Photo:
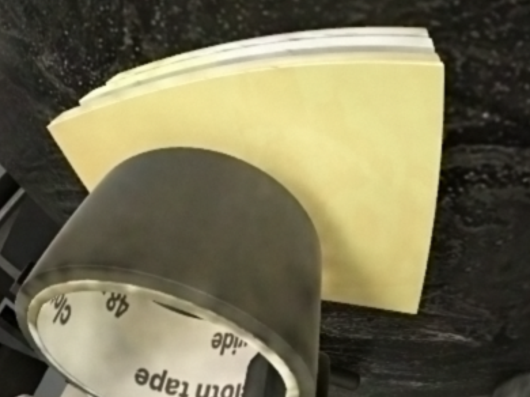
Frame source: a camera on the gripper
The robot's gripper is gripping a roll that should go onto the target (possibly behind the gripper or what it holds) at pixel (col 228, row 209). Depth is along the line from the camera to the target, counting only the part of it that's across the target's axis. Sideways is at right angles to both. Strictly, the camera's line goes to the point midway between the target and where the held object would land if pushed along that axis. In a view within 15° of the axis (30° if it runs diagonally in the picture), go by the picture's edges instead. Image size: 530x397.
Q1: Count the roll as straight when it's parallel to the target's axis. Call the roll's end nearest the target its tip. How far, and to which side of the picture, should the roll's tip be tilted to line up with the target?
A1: 6.5° to the right

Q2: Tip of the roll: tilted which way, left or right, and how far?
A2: 6.5° to the left

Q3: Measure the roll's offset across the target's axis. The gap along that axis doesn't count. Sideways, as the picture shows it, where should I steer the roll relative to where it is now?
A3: Further right

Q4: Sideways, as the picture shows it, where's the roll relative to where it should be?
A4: Too far left

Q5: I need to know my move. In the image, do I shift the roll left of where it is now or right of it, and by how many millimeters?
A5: Right of it, 1 mm

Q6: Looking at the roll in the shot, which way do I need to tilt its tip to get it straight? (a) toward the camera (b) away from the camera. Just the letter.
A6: a

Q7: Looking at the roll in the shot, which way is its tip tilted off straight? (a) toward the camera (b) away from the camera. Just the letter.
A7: b
